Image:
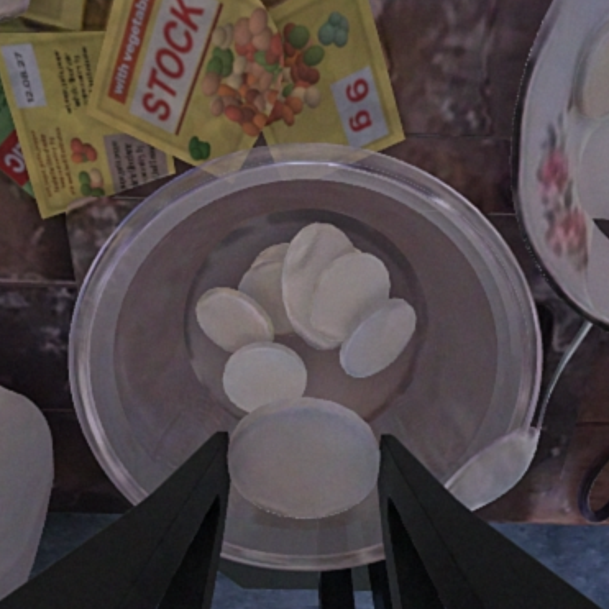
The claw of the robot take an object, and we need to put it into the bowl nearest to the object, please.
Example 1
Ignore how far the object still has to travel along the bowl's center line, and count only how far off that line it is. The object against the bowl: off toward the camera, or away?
toward the camera
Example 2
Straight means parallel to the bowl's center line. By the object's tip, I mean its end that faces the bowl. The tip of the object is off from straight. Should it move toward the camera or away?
away
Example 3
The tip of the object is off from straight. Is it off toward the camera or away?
toward
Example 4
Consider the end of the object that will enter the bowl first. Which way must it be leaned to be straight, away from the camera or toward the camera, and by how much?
Away from the camera, 11°
